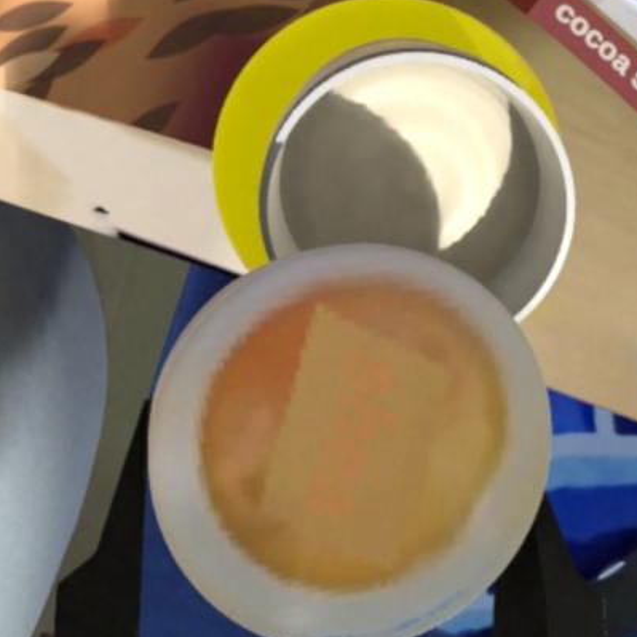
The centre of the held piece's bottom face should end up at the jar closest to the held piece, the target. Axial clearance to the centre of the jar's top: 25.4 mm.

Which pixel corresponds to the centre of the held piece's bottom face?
x=342, y=441
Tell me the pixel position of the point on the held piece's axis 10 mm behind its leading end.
x=357, y=453
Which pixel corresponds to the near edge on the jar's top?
x=406, y=52
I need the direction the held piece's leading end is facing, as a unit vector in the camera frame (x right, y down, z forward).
[-0.18, -0.07, 0.98]
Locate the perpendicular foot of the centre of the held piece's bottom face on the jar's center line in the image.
x=431, y=255
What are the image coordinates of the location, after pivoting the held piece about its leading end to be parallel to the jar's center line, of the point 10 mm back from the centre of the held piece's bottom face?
x=340, y=472
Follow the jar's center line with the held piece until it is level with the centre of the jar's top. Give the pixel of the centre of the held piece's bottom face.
x=345, y=376
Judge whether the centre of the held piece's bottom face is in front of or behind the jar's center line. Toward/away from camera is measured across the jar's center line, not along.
behind
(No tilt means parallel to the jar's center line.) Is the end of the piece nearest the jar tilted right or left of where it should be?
left
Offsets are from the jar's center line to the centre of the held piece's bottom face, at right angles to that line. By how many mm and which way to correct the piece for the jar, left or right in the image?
17.3 mm right
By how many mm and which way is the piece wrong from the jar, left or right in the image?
17.3 mm left
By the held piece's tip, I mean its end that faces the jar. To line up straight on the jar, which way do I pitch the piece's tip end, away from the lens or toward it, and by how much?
Toward the lens, 18.9°
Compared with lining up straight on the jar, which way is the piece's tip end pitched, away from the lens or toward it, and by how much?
Away from the lens, 18.9°
